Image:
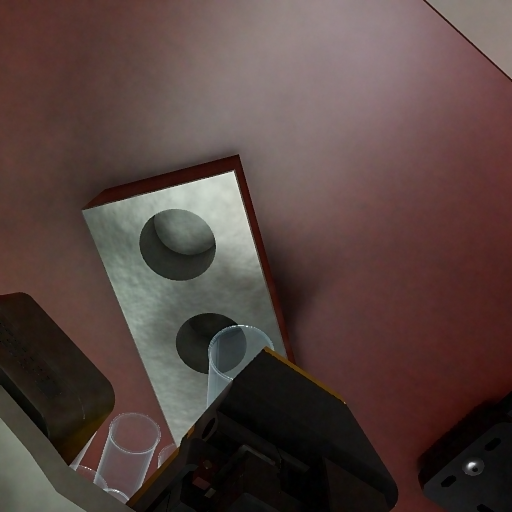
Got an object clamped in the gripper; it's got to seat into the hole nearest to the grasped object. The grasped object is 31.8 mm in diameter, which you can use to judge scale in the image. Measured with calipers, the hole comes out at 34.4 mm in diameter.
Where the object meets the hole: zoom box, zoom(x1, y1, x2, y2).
zoom(160, 250, 370, 460)
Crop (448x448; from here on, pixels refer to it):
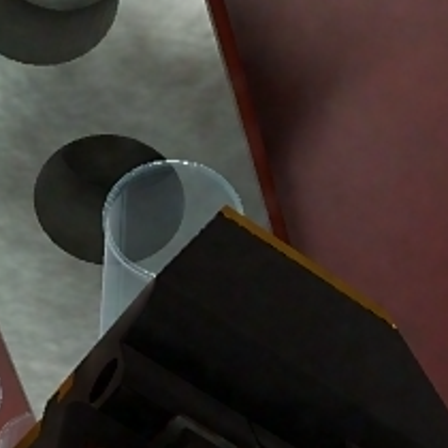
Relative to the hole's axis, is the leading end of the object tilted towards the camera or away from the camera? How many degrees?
0°
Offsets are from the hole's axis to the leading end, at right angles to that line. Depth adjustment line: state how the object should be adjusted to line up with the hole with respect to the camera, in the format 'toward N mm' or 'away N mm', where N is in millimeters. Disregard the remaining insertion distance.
toward 1 mm
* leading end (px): (173, 220)
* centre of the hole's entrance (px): (109, 201)
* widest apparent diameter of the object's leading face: 141 px
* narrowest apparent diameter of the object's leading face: 120 px
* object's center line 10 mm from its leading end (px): (171, 245)
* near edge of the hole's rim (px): (116, 135)
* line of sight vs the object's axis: 33°
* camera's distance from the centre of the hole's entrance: 24.7 cm
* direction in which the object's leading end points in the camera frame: [0.01, -0.37, 0.93]
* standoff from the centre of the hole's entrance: 3 mm
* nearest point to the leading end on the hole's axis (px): (108, 208)
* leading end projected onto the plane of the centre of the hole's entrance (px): (174, 213)
